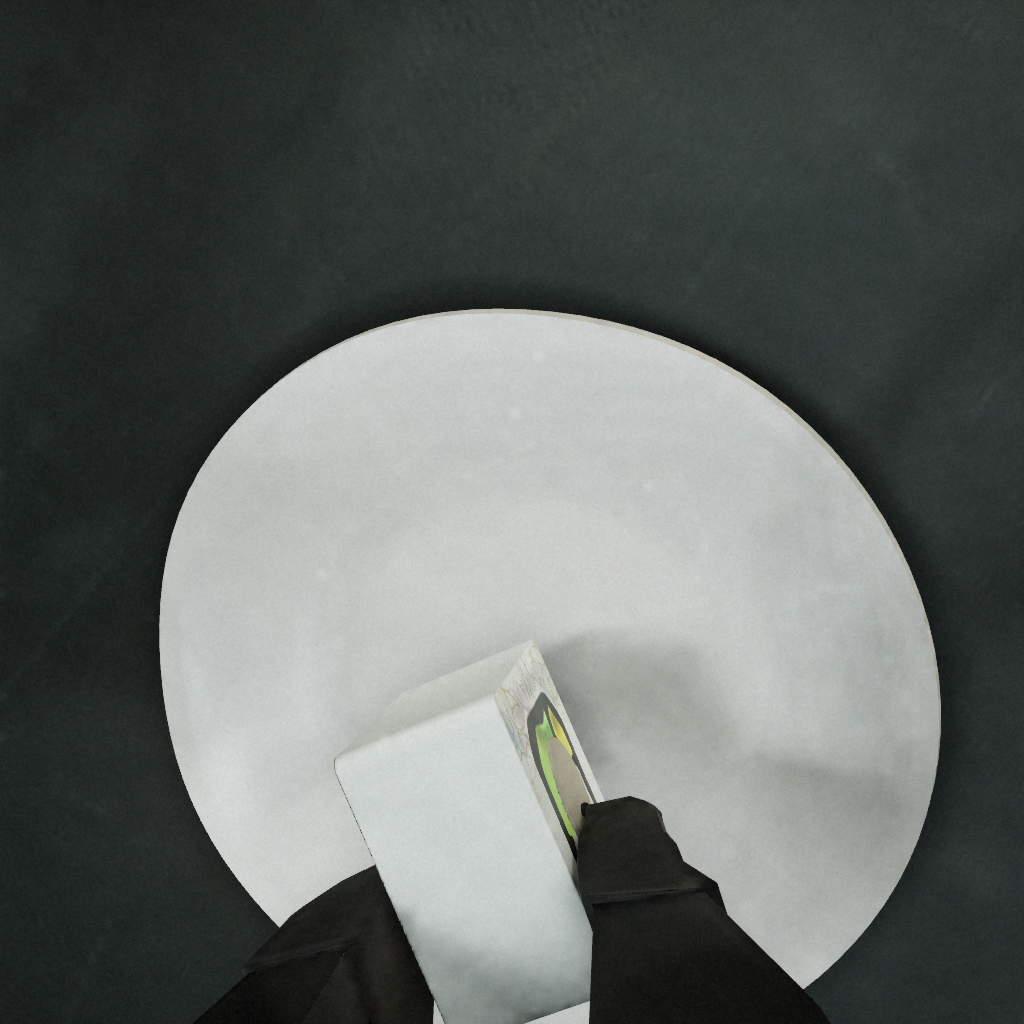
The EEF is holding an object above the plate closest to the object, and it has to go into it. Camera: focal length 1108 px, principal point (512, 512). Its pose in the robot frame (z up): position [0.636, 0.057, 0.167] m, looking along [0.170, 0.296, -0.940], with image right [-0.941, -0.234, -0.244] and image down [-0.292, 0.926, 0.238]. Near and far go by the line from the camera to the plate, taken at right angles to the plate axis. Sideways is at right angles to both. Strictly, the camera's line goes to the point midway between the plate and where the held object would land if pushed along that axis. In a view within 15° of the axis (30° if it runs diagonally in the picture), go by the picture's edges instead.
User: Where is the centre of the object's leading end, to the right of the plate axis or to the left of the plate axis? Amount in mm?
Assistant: right, 5.8 mm
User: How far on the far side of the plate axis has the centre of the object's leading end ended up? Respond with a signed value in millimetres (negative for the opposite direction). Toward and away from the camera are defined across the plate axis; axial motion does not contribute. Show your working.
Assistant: Leading end at (519, 779), plate at (512, 711)
Gap along the axis ≈ 5.3 mm
Pushed straight in, it lands at (527, 763)
Its miss has a component of 37.5 px to the far side
Scale that way ≈ 5.79 px/mm
Offset = 37.5 / 5.79 = 6.5 mm
Answer: 6.5
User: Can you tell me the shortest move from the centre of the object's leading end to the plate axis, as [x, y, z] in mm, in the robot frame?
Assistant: [4.3, -7.5, 0.0]
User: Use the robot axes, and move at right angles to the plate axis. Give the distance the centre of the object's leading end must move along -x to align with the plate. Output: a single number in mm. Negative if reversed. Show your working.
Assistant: Move right ≈ -5.8 mm, along [-0.98, 0.21, 0.00]
Move to the far side ≈ -6.5 mm, along [0.21, 0.98, 0.00]
x: -5.8 × -0.98 + -6.5 × 0.21 = 4.3 mm
Answer: -4.3
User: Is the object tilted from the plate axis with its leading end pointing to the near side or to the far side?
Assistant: far side
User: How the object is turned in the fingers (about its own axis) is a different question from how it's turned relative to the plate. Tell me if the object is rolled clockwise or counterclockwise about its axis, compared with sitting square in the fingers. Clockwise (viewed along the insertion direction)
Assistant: counterclockwise
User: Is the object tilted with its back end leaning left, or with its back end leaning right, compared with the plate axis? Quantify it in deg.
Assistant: right, 1°
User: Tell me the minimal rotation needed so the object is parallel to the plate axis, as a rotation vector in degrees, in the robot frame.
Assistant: [-11, 3, 0]
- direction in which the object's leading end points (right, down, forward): [0.15, -0.07, 0.99]
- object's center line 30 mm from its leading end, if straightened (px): (461, 891)
